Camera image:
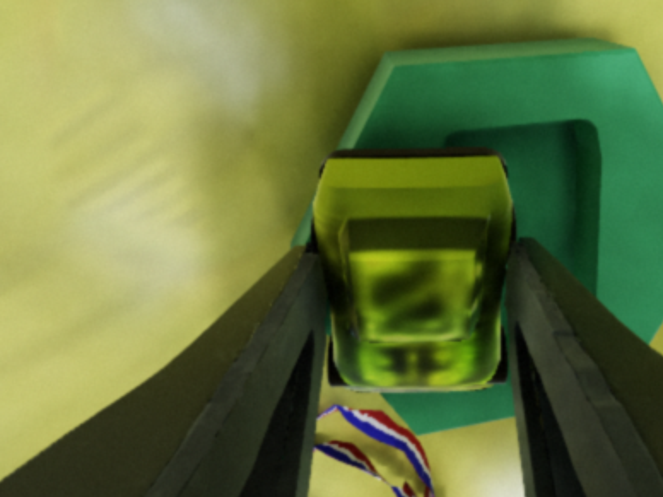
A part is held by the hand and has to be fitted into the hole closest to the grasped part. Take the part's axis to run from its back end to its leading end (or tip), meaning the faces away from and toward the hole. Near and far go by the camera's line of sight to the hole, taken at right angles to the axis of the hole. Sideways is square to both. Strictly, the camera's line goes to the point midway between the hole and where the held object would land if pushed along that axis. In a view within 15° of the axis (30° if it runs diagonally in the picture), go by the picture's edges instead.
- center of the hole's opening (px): (521, 254)
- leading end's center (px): (417, 273)
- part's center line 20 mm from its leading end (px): (414, 360)
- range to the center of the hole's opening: 12.3 cm
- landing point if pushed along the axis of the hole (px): (411, 252)

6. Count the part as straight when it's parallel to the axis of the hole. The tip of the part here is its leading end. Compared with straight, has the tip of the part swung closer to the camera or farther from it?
closer

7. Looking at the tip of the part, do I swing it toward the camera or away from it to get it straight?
Away

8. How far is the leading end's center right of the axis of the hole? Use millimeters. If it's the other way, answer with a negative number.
-21.2

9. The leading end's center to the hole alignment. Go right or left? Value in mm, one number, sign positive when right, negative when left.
21.2

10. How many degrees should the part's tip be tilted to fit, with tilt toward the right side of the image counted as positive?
-12.9°

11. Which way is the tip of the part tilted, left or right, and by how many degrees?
Right, 12.9 degrees

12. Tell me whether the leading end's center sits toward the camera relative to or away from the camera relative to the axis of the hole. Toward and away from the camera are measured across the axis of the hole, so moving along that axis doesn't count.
toward

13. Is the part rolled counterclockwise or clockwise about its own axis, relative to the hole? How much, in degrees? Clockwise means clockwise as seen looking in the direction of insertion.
clockwise, 1.0°

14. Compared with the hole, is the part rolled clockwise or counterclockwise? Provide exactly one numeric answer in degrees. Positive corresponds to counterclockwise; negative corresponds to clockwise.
-1.0
